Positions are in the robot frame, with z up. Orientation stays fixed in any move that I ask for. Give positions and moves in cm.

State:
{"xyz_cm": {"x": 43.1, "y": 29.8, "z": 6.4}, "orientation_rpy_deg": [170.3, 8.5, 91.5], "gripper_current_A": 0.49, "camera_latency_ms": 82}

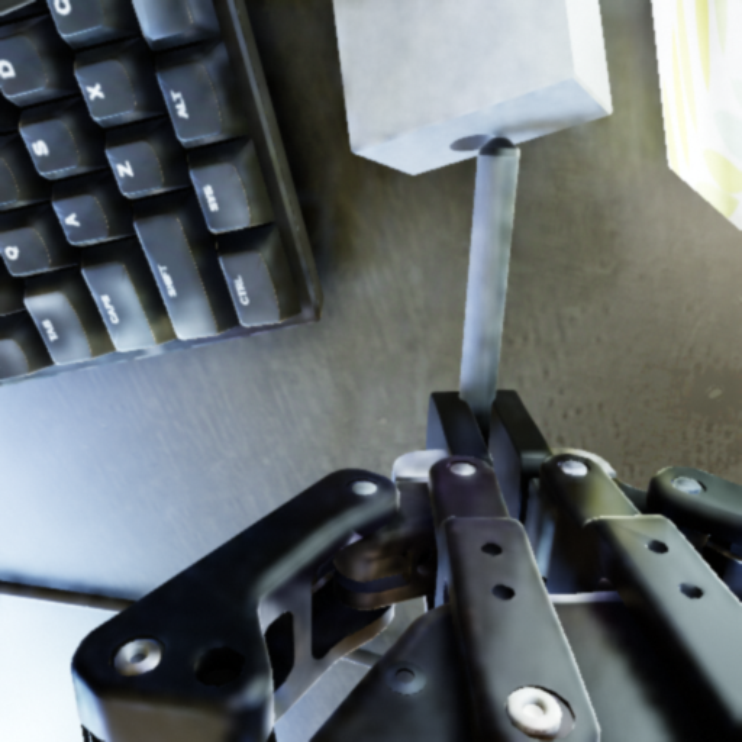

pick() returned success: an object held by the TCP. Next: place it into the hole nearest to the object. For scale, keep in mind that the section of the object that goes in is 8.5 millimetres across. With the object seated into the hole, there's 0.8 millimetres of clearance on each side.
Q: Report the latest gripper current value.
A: 0.49 A
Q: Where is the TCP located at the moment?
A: {"x": 43.1, "y": 29.8, "z": 6.4}
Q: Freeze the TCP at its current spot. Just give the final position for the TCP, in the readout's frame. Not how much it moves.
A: {"x": 43.1, "y": 29.8, "z": 6.4}
